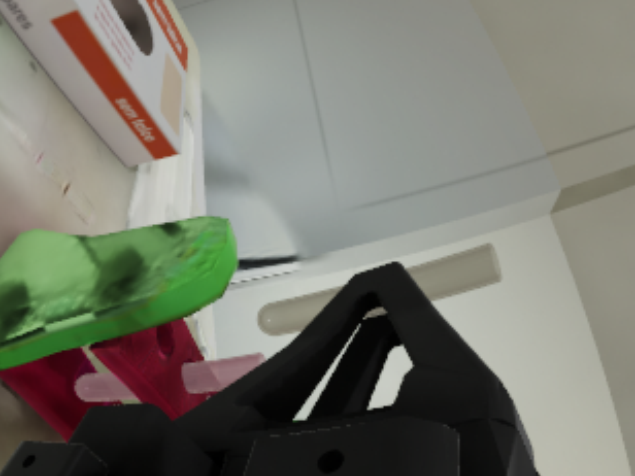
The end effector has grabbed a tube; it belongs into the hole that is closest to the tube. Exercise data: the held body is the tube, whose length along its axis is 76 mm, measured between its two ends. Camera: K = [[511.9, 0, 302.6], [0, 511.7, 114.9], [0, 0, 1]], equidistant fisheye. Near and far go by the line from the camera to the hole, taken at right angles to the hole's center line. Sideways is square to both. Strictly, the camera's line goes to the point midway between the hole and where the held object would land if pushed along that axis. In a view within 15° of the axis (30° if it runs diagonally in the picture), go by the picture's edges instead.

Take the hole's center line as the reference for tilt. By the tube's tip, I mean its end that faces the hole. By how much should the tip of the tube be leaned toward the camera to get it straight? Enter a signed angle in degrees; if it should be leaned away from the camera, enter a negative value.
19°
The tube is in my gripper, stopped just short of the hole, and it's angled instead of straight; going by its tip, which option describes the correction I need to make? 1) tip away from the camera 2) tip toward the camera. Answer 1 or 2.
2
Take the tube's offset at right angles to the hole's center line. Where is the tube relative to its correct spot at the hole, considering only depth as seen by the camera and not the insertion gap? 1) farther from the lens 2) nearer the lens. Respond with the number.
1
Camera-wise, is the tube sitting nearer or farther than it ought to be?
farther
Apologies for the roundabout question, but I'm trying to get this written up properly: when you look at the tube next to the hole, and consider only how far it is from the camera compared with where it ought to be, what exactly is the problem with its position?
It's too far from the camera
